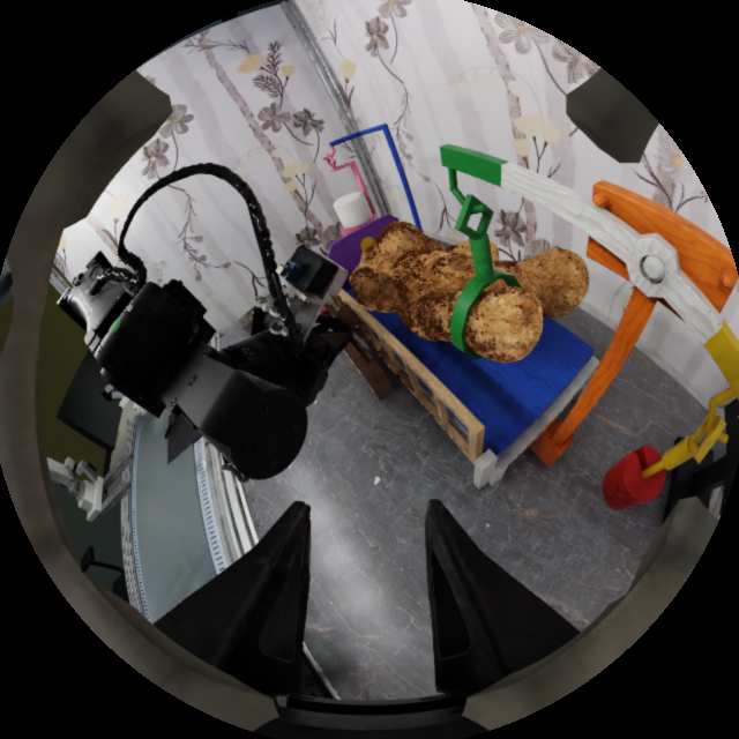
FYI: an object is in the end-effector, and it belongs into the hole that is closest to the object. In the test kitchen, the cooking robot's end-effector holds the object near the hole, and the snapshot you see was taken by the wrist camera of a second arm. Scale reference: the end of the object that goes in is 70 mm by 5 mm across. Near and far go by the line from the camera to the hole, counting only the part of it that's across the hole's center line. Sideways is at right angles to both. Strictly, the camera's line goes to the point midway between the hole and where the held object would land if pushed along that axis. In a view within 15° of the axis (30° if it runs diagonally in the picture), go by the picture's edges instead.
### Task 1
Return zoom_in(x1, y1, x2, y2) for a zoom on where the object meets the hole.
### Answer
zoom_in(310, 260, 430, 380)
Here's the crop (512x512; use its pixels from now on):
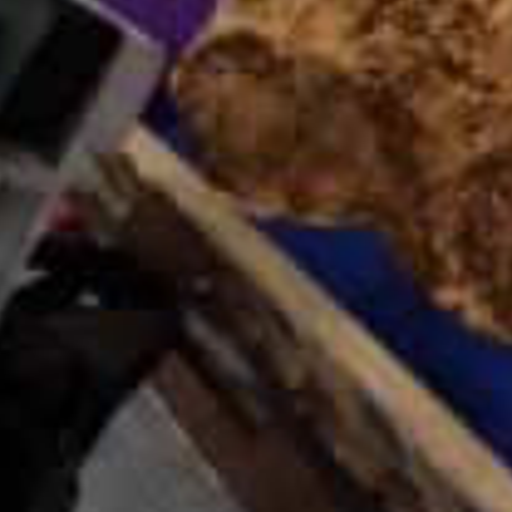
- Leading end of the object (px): (202, 335)
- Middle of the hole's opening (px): (212, 380)
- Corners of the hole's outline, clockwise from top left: (165, 337), (180, 327), (265, 428), (249, 440)
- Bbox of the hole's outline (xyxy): [165, 327, 265, 440]
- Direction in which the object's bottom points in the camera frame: [0.15, 0.16, 0.98]

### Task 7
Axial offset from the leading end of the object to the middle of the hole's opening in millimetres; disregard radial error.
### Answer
Can't tell exactly at this size: roughly 19 to 63 mm. A closer look would settle it.
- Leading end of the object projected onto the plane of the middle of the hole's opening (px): (229, 381)
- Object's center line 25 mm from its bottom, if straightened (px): (175, 288)
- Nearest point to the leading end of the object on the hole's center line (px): (185, 334)

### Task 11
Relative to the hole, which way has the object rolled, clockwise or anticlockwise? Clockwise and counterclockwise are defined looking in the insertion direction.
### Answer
Anticlockwise

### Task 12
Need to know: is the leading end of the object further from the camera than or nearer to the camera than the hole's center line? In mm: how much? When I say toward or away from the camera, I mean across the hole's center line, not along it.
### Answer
Unclear from this view: probably between 10.0 mm nearer and 2.0 mm further. I'd look again from closer, or from another side.

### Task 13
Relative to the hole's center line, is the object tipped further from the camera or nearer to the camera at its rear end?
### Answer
Nearer

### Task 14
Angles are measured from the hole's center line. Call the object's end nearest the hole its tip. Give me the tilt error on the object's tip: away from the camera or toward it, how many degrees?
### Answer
Away from the camera, 29°
